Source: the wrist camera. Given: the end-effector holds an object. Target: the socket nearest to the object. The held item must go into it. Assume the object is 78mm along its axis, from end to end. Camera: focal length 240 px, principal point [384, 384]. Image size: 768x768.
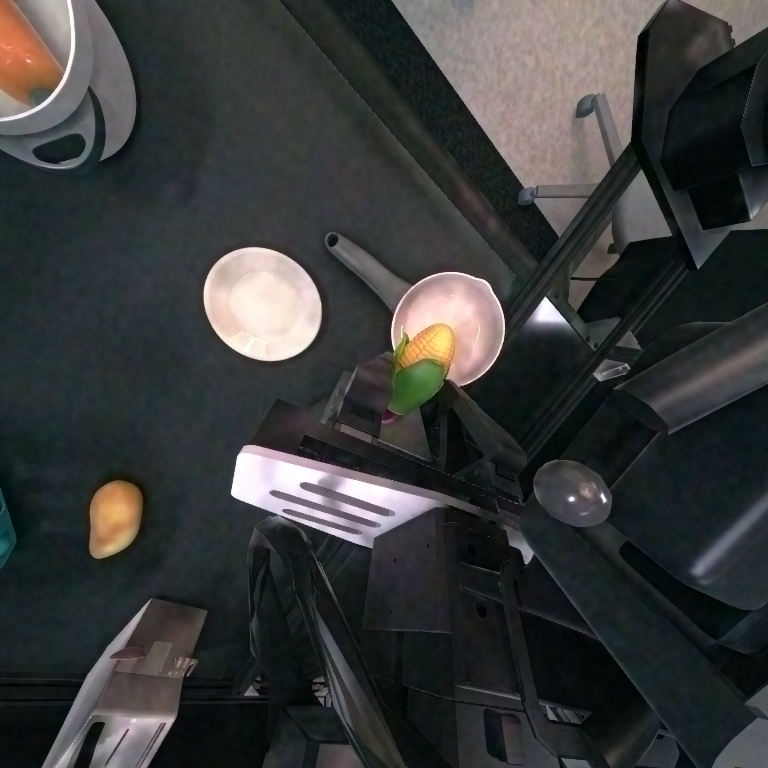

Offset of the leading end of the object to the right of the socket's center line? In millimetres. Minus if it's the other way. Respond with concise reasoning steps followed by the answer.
Leading end at [394, 405], socket at [373, 401]
Gap along the axis ≈ 9.0 mm
Pushed straight in, it lands at [389, 413]
Its miss has a component of 19.7 px right
Scale that way ≈ 1.15 px/mm
Offset = 19.7 / 1.15 = 17.1 mm
=> 17.1
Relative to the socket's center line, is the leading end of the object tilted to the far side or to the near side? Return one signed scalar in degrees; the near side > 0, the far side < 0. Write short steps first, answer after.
If it were straight, the object would be seen about 63° from end-on
It's seen about 61° from end-on
Its tail end leans 63 - 61 = 2° to the near side, so its leading end points to the far side
=> -2
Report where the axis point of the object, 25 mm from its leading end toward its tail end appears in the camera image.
[409, 383]
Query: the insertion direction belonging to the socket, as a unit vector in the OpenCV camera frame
[-0.48, 0.78, 0.41]
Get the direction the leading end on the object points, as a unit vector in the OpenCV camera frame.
[-0.47, 0.76, 0.44]
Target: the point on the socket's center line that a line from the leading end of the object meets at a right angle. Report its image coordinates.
[378, 393]
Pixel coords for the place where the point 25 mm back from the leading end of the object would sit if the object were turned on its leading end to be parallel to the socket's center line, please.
[409, 382]
